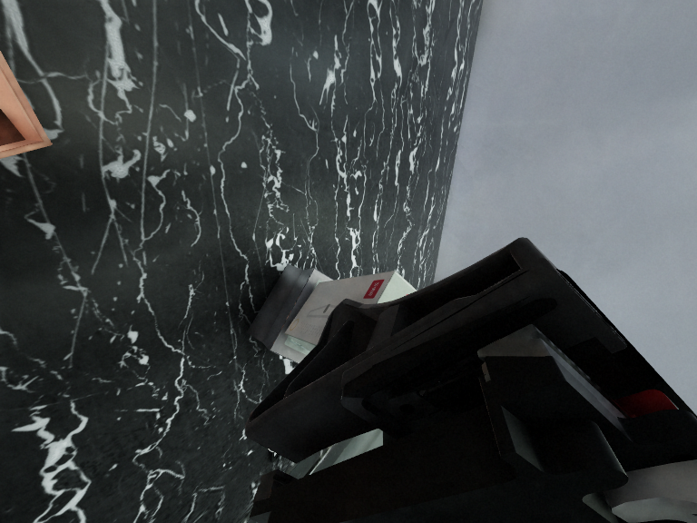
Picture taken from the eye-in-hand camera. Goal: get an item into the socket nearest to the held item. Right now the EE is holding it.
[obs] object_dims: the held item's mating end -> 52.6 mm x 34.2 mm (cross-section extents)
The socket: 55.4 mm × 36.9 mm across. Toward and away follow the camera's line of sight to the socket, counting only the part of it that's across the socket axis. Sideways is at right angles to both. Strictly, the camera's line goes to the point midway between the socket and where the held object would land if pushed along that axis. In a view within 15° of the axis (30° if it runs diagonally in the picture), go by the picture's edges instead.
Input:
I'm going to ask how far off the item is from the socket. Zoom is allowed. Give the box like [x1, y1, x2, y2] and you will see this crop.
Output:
[250, 250, 390, 390]
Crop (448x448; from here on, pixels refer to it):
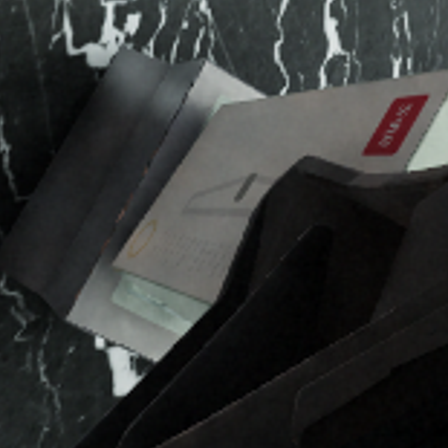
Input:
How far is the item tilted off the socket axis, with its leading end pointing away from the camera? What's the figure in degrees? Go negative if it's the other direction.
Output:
-2
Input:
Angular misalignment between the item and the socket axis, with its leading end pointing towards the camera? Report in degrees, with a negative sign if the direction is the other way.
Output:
2
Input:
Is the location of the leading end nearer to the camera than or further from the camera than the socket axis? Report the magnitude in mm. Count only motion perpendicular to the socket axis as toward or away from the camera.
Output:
Nearer, 7 mm
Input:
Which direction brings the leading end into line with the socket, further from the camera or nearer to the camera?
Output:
Further
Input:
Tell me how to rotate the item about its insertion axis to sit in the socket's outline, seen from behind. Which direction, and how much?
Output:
Counterclockwise, 8 degrees
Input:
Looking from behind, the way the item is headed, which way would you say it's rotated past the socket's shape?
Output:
Clockwise.
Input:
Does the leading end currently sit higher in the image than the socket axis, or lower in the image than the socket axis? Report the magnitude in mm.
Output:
Higher, 1 mm
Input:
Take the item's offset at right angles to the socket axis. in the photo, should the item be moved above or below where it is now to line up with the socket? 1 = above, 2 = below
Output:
2
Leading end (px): [215, 217]
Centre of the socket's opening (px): [229, 227]
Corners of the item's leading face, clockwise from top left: [221, 103], [309, 173], [209, 336], [108, 267]
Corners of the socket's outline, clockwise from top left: [221, 109], [324, 169], [238, 347], [124, 291]
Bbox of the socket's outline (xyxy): [124, 109, 324, 347]
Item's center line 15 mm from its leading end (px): [237, 220]
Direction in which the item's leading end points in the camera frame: [-0.47, 0.12, 0.88]
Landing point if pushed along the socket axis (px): [208, 215]
